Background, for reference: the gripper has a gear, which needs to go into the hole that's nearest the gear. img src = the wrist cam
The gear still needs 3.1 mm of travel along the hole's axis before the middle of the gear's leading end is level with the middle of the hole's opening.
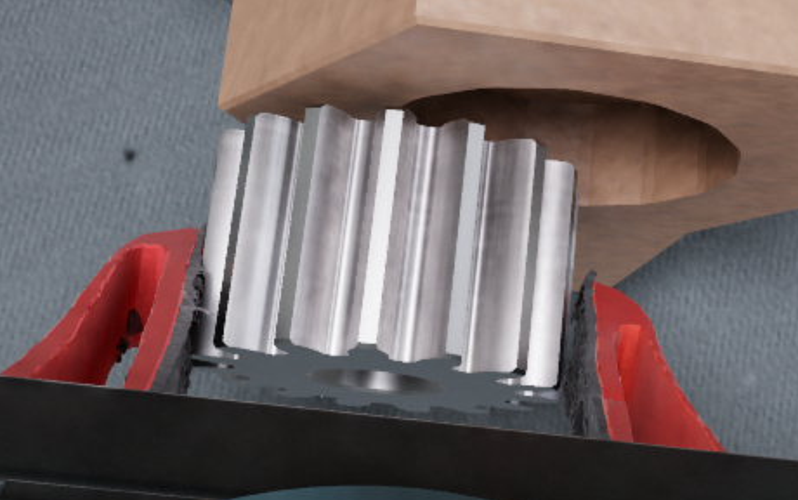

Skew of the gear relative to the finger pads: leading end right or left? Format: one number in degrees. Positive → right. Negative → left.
0
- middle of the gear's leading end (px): (401, 165)
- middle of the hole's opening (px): (557, 153)
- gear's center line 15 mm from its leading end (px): (386, 290)
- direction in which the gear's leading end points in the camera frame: [0.08, -0.95, 0.30]
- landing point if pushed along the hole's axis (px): (404, 141)
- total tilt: 0 deg
